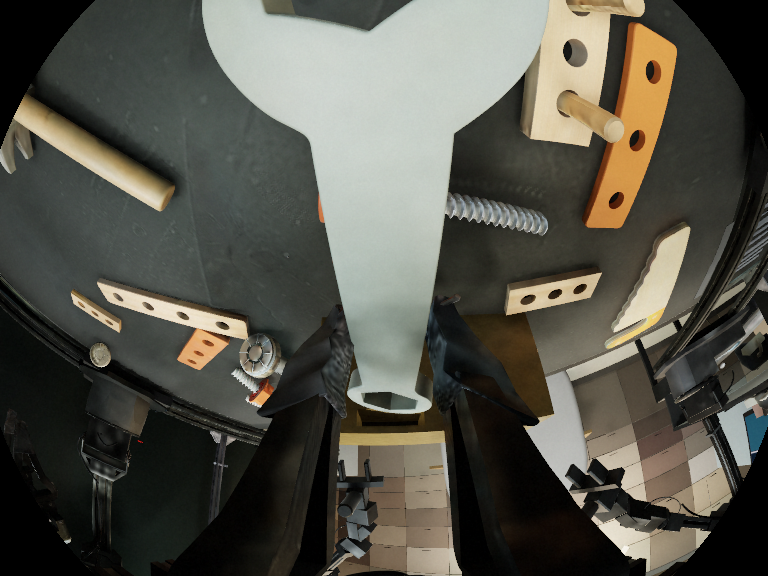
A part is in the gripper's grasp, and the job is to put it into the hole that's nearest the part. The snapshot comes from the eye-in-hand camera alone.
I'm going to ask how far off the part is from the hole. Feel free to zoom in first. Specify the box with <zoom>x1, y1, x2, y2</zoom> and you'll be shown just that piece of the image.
<zoom>200, 180, 490, 470</zoom>
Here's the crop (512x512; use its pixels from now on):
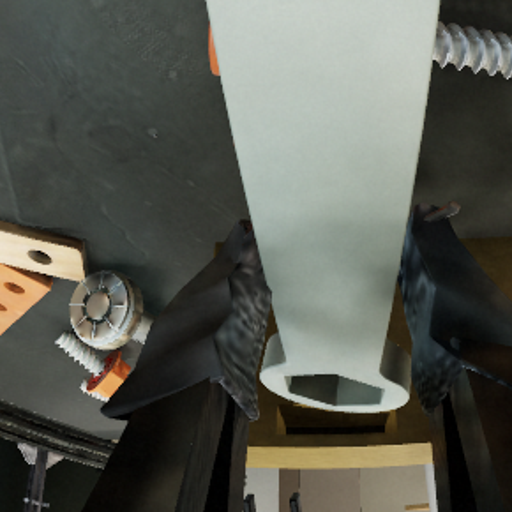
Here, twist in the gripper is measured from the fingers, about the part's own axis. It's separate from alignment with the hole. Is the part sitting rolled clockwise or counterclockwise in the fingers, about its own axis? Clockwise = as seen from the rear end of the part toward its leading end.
Clockwise
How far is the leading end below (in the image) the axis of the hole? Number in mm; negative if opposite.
-2.4
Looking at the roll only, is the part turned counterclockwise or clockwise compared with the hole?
Clockwise
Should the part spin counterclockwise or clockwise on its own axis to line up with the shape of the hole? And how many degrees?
10° counterclockwise
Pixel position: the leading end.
[337, 395]
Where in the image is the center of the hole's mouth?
[336, 418]
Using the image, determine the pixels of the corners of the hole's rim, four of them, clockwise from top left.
[277, 403], [395, 401], [397, 432], [276, 434]
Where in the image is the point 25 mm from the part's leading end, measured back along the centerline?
[336, 365]
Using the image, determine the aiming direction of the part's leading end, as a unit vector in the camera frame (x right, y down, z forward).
[0.03, 0.65, 0.76]
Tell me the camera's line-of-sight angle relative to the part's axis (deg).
17
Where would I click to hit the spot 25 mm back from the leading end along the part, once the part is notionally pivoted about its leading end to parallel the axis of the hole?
[338, 366]
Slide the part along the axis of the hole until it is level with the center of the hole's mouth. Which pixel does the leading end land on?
[336, 411]
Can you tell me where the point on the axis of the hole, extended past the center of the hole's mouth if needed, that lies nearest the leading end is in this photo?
[337, 403]
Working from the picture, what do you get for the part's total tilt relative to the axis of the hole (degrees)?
1
